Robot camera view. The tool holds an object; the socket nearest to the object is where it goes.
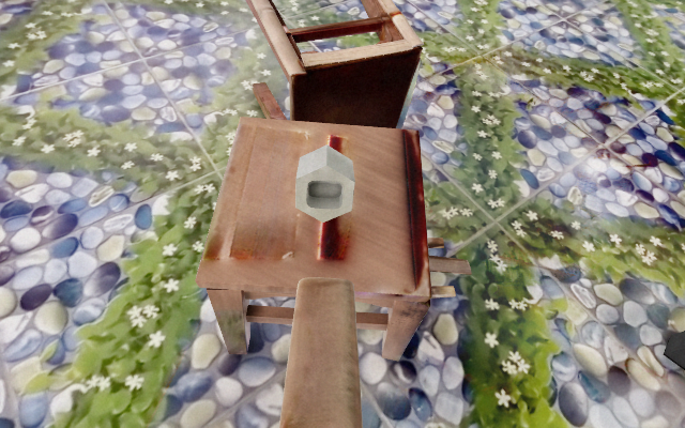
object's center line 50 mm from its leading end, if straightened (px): [324, 377]
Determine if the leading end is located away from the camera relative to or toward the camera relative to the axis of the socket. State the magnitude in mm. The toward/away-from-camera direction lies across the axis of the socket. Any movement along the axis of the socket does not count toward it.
toward, 9.7 mm
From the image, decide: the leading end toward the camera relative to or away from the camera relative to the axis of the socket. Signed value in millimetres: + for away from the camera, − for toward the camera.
-9.7
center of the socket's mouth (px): [324, 195]
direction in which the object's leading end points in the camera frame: [-0.02, -0.52, 0.85]
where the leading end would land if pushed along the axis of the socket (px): [327, 185]
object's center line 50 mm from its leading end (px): [322, 376]
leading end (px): [325, 292]
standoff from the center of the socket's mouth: 126.0 mm
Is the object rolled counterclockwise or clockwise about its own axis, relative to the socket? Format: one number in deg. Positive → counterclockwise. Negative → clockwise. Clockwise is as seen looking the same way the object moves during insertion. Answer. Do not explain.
0
